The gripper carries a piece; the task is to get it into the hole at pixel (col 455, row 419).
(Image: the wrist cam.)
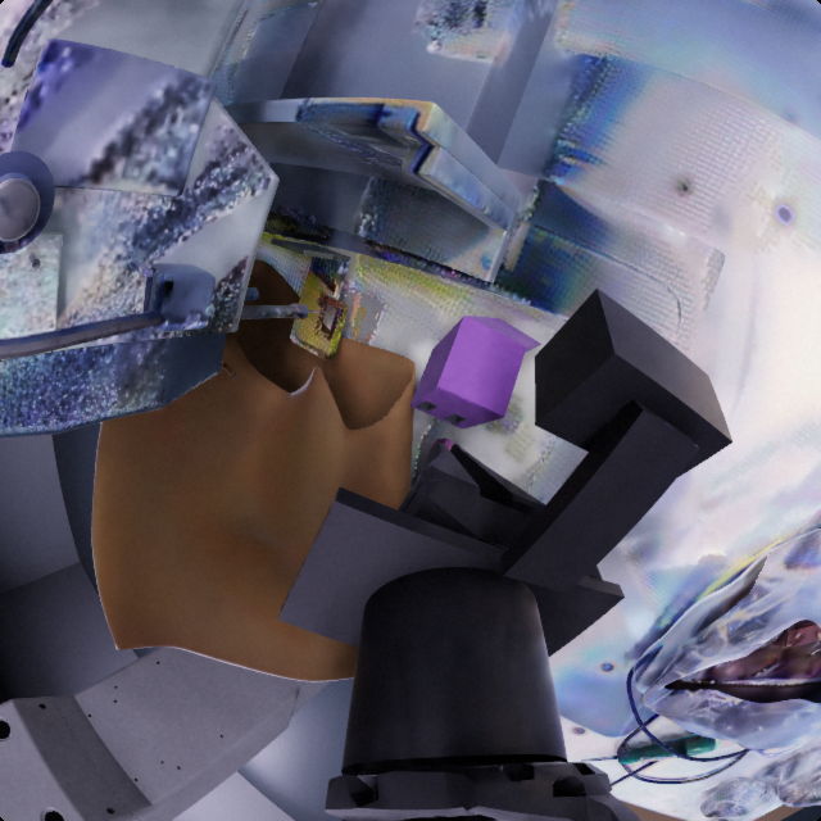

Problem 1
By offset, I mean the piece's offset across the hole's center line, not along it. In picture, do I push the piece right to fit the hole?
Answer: Yes
